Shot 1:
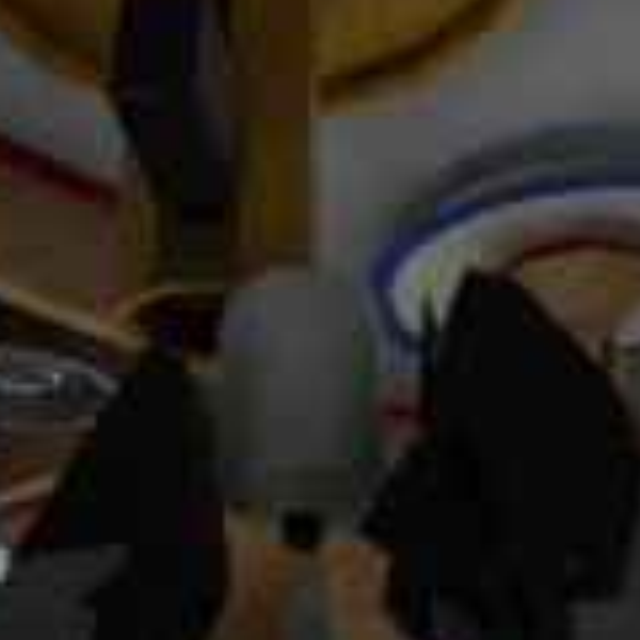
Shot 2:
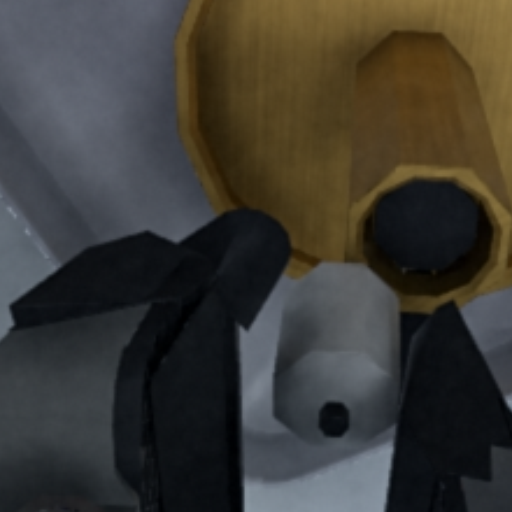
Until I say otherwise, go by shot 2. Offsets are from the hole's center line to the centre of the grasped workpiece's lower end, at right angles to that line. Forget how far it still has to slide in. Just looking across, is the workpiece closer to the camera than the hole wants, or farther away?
farther away

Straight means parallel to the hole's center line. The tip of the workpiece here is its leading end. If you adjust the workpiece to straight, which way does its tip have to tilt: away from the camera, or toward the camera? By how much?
Away from the camera, 5 degrees

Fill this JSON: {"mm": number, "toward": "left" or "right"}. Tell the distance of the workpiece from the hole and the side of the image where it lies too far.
{"mm": 12.3, "toward": "left"}
